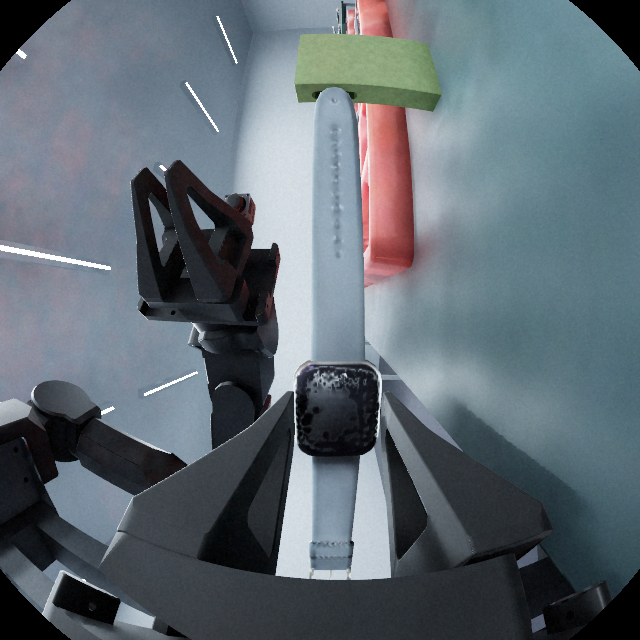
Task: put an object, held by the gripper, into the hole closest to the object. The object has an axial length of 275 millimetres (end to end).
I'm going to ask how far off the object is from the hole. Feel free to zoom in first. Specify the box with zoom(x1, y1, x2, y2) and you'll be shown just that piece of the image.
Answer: zoom(220, 30, 420, 230)
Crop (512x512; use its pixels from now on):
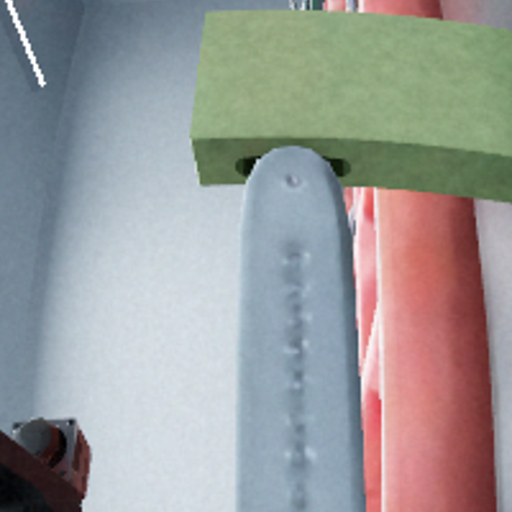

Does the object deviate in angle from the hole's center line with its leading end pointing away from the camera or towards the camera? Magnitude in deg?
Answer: Away, 1°

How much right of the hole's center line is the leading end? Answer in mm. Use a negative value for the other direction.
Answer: -0.2
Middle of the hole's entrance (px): (293, 166)
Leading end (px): (292, 149)
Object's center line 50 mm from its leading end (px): (297, 350)
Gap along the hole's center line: 5.7 mm

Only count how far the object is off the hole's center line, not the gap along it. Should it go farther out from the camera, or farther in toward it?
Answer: Farther out from the camera, 11.2 mm.
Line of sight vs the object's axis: 44°
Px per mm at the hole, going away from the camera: 2.9
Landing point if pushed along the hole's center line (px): (292, 131)
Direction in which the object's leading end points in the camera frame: [0.00, -1.00, -0.03]

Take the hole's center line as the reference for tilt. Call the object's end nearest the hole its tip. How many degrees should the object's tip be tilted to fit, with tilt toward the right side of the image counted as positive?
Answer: 2°

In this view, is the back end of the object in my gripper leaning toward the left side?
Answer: No
